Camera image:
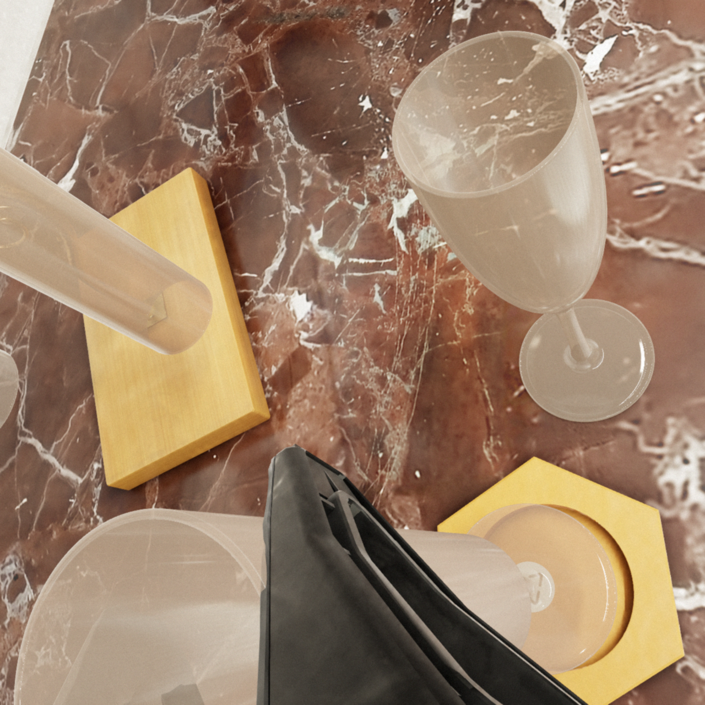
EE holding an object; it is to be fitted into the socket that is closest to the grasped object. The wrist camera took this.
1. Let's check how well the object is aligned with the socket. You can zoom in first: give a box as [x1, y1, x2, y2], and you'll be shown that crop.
[410, 400, 700, 690]
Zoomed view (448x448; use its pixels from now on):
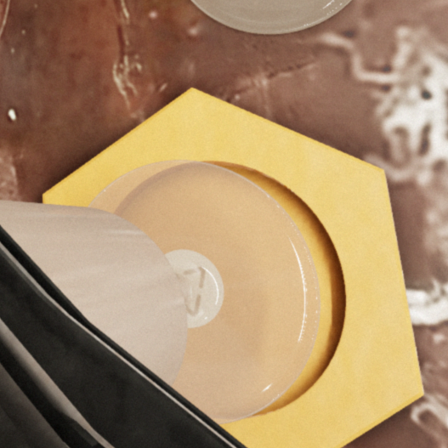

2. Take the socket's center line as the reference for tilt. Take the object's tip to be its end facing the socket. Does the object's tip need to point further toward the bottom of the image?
Yes

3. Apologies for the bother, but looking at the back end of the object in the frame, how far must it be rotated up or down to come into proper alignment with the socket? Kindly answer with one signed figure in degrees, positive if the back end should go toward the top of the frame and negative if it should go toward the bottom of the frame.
+4.6°

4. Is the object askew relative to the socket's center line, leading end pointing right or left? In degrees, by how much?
Right, 0.6 degrees

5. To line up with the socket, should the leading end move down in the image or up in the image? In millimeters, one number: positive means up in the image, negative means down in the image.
2

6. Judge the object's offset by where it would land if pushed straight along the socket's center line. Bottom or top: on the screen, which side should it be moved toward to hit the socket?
top

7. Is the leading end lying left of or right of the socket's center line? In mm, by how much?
Left, 3 mm

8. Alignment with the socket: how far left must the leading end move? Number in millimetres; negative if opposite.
-3
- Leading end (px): (186, 287)
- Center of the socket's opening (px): (214, 284)
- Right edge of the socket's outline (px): (344, 282)
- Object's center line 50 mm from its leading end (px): (145, 298)
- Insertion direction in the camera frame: [0.42, 0.32, 0.85]
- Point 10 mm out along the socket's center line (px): (208, 283)

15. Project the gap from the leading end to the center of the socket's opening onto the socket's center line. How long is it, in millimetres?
Hard to tell when looking along the axis: roughly 11 to 47 mm. A look from the side would settle it.
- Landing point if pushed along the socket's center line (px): (205, 291)
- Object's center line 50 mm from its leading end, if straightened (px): (146, 280)
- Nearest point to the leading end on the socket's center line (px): (196, 281)
